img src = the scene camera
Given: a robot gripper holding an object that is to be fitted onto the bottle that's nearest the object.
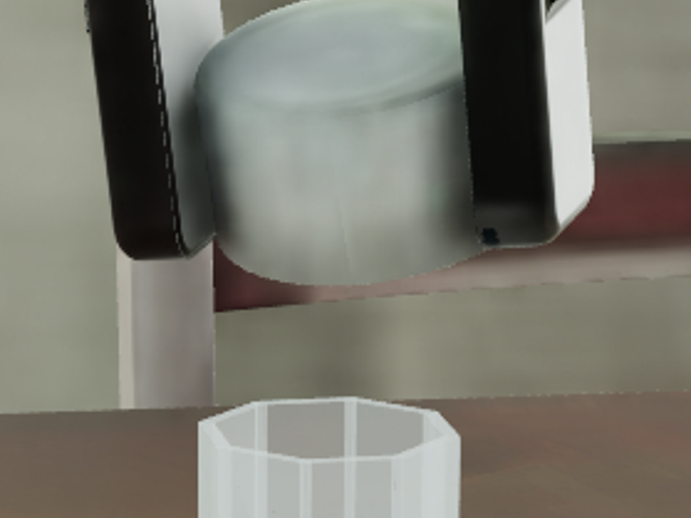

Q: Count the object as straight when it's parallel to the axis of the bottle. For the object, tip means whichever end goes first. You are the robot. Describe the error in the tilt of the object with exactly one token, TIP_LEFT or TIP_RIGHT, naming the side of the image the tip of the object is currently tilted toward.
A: TIP_RIGHT

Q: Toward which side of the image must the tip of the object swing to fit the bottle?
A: Left

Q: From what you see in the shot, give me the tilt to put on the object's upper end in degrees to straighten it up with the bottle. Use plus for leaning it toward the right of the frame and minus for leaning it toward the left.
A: 9°

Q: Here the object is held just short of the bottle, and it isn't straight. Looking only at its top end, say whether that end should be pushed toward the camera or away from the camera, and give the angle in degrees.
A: Away from the camera, 12°

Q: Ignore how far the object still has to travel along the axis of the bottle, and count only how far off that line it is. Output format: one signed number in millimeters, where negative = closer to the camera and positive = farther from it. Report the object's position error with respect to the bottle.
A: -2.7

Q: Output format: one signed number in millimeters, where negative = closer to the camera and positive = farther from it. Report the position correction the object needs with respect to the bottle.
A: 2.7

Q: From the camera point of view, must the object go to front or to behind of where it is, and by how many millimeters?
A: To behind, 2.7 mm

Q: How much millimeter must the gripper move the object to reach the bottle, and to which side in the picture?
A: 4.4 mm to the left
